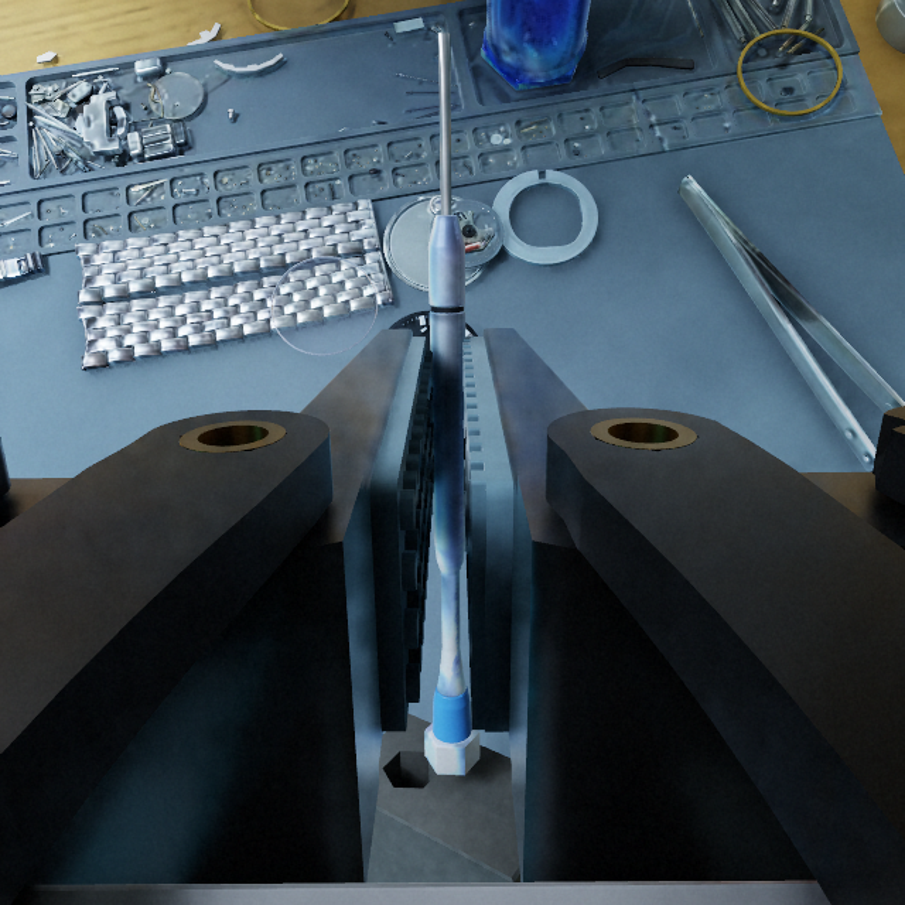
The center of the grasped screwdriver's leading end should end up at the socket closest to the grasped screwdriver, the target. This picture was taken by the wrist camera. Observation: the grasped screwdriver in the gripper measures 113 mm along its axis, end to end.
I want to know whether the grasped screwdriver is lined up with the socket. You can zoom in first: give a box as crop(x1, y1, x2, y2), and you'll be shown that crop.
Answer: crop(340, 550, 640, 850)
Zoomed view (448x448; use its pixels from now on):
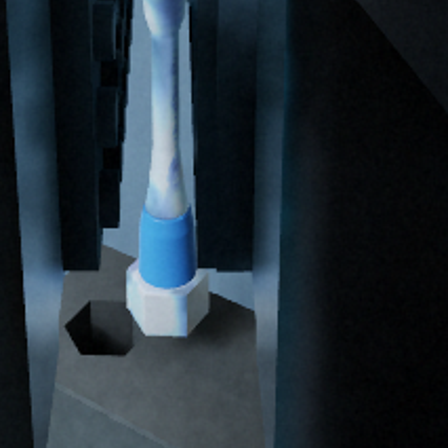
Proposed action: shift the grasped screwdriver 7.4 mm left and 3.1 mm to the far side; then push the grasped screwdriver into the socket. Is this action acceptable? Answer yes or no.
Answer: Yes. It's already straight, so go ahead.
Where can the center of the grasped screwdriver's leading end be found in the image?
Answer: (168, 311)
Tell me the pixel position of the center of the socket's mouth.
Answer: (106, 327)
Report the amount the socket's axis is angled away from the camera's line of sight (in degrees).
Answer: 48°
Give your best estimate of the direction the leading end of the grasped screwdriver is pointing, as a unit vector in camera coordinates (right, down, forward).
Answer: [0.01, 0.95, 0.32]
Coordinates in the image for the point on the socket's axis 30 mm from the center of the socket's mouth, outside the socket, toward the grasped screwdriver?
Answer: (96, 111)
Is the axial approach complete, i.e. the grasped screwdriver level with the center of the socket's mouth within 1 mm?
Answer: No
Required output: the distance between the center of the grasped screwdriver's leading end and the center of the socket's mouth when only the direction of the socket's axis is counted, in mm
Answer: 4.6 mm
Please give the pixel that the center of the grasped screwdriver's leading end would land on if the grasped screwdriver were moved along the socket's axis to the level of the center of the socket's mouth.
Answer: (169, 343)
